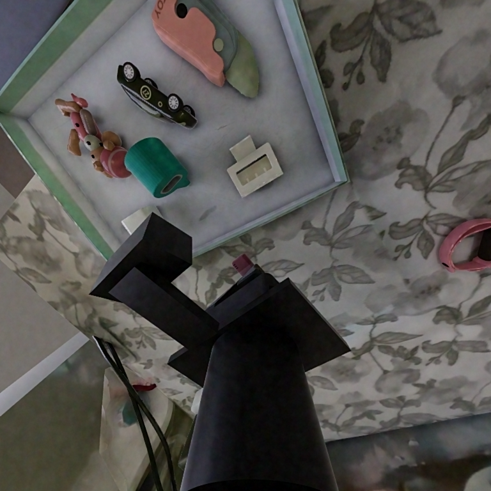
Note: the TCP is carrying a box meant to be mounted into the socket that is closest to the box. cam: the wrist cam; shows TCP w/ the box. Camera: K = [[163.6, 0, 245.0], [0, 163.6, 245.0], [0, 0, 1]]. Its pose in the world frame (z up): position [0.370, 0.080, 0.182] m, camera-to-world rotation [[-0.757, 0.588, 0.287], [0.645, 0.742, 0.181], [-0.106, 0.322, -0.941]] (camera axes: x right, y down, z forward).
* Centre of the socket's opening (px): (171, 184)
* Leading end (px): (237, 257)
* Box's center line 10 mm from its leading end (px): (242, 264)
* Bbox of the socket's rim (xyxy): [162, 175, 180, 192]
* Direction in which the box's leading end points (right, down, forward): [-0.65, -0.75, -0.11]
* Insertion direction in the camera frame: [-0.65, -0.74, -0.18]
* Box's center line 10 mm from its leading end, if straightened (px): (242, 264)
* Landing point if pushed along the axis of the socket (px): (174, 187)
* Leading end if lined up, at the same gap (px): (238, 259)
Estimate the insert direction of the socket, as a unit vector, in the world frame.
[0.00, -1.00, 0.00]
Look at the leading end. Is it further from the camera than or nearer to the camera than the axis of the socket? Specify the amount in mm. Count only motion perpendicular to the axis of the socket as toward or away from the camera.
Can't tell exactly from this view: somewhere between 3.0 mm further and 14.0 mm further. I'd look again from closer, or from another side.
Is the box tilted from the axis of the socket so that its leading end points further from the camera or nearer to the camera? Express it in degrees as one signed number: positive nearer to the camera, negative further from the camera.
-4
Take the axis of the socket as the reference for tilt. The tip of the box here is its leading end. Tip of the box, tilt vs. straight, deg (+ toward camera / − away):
-4°
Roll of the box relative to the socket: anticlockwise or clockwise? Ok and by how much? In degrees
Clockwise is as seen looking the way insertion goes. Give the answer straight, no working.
1° clockwise
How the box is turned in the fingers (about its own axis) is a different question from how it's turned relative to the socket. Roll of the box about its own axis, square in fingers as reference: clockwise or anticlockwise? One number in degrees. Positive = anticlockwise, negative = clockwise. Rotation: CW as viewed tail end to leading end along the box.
+1
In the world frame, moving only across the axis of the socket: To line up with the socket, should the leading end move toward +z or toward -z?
+z
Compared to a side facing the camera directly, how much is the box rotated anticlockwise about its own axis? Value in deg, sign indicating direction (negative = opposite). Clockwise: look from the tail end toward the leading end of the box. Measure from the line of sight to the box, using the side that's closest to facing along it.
+22
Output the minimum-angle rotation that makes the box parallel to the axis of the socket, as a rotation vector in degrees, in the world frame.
[-4, 0, -1]
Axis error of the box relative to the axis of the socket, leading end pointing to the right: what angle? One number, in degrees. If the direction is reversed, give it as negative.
+1
